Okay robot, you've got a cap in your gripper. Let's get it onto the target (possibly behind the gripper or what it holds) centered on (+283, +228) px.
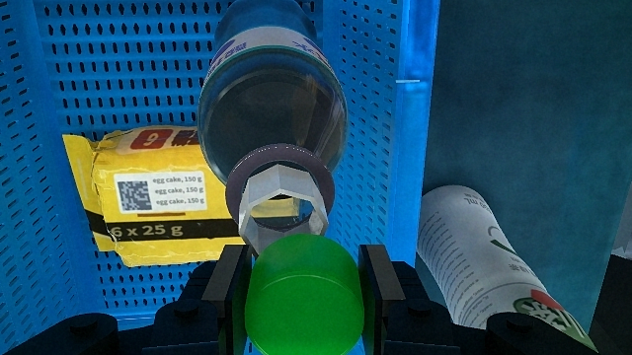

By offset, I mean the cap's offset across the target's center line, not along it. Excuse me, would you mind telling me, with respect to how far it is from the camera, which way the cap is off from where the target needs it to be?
Too far from the camera
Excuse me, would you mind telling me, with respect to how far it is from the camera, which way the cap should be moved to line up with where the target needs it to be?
Nearer the camera
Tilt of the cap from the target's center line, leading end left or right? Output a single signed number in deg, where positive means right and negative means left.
5
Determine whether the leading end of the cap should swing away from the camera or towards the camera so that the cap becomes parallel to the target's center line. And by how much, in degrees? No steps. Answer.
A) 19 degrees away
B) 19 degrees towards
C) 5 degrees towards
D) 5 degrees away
C
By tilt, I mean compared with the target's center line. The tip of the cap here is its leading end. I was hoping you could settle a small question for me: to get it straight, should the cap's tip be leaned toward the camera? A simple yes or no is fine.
Yes
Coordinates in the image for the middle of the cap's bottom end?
(305, 282)
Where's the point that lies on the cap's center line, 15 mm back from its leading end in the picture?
(304, 313)
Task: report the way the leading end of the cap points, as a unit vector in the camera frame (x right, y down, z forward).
[-0.01, -0.36, 0.93]
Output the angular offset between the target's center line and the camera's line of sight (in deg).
32 degrees
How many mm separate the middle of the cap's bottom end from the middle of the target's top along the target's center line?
7 mm
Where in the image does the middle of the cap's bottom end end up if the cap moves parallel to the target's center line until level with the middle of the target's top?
(303, 268)
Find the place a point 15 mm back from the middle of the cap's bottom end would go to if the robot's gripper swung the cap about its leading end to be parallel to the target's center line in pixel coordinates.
(310, 317)
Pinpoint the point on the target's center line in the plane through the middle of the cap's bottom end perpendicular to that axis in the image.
(285, 242)
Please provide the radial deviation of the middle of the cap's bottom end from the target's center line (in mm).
15 mm
